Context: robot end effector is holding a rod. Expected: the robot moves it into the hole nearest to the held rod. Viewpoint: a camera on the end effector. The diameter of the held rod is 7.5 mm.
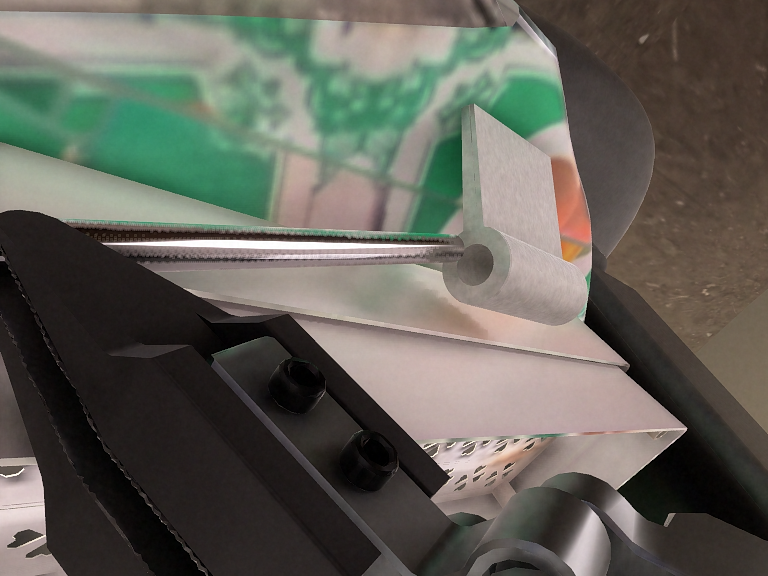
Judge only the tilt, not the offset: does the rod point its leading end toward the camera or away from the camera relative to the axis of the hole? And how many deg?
away, 9 degrees
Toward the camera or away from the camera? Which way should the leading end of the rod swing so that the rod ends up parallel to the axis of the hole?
toward
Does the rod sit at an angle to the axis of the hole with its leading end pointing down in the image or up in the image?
up
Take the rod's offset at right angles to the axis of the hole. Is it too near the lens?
No
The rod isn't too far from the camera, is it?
Yes, it is.
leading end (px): (452, 248)
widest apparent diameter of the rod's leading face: 28 px
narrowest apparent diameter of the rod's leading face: 24 px
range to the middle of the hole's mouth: 17.0 cm
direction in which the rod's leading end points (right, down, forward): [0.58, -0.05, 0.81]
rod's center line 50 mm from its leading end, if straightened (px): (318, 199)
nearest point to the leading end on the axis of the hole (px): (467, 262)
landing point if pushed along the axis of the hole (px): (459, 251)
